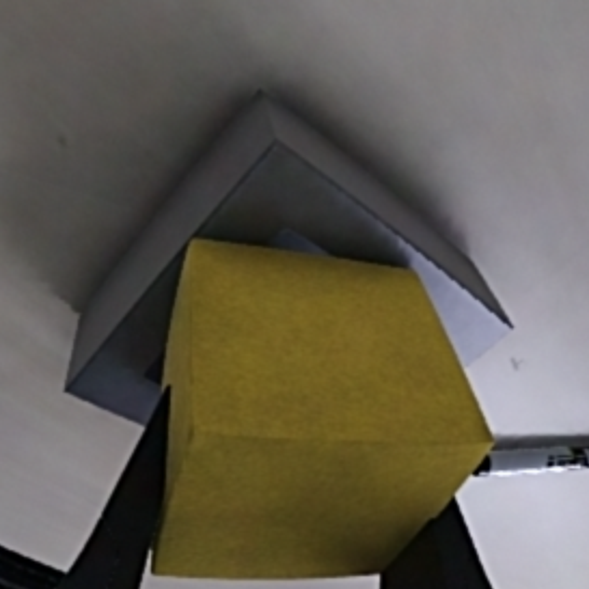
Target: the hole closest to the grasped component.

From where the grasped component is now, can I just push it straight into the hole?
Not yet. Twist the grasped component 26 deg clockwise, as seen from its back end. Shift the grasped component 3.6 mm right and 8.9 mm farther from the camera. Then push it straight in.

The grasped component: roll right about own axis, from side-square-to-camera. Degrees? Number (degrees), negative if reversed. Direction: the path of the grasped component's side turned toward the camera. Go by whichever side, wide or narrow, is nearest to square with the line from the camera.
21
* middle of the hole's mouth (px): (295, 357)
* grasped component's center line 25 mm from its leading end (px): (290, 408)
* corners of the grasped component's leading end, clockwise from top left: (185, 233), (419, 268), (346, 414), (157, 398)
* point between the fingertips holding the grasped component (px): (292, 411)
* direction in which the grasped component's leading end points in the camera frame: [-0.06, -0.60, 0.80]
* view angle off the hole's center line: 47 deg
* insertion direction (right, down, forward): [-0.08, -0.60, 0.79]
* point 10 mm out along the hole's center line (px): (300, 382)

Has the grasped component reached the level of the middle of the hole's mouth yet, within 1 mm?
yes
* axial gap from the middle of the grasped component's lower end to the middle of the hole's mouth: 0.7 mm
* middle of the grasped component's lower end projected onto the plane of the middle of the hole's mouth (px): (279, 338)
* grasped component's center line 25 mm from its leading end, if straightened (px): (292, 408)
